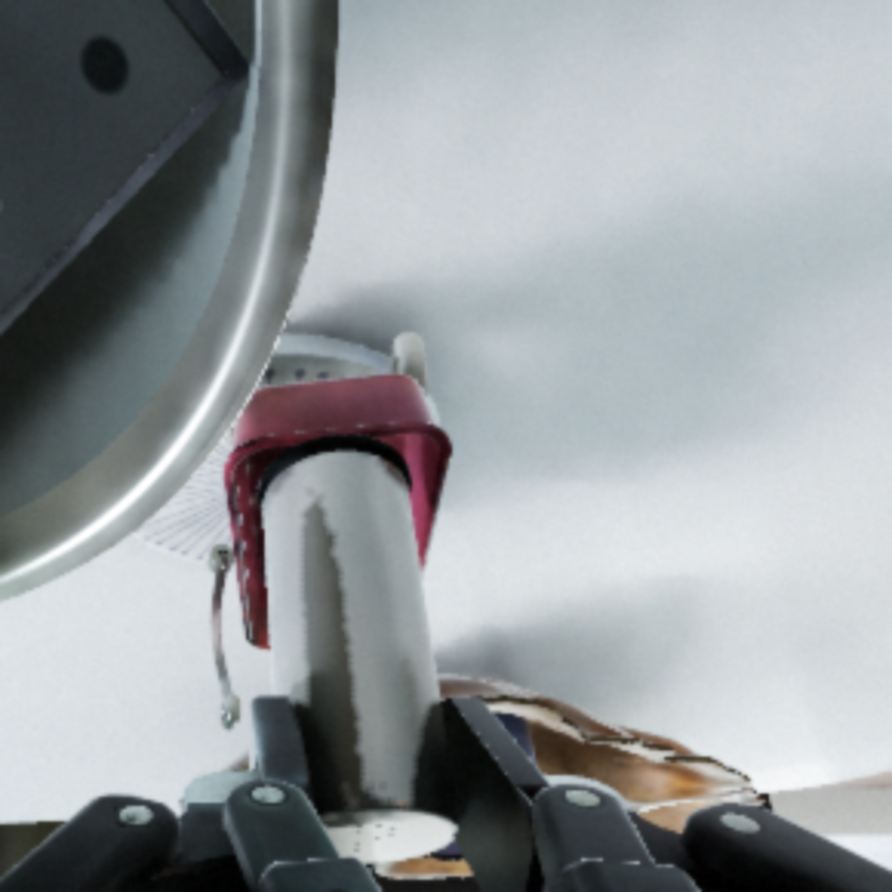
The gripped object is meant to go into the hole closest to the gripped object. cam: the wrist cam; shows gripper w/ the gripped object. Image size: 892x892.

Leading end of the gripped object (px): [333, 486]
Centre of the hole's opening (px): [332, 561]
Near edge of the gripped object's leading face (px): [328, 433]
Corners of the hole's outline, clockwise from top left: [231, 452], [447, 432], [402, 638], [254, 648]
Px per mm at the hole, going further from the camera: 2.0
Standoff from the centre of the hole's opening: 1.7 mm
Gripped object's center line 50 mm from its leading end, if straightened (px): [354, 690]
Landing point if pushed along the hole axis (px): [332, 480]

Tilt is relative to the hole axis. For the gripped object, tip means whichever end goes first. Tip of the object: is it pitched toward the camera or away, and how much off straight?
Away, 4°

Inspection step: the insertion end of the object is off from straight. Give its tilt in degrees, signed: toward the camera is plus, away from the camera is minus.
-4°

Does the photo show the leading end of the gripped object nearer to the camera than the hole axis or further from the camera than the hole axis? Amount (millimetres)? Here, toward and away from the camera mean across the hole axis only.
Nearer, 35.0 mm

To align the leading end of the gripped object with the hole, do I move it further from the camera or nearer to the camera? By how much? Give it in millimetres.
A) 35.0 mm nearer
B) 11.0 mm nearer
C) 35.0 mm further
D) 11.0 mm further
C
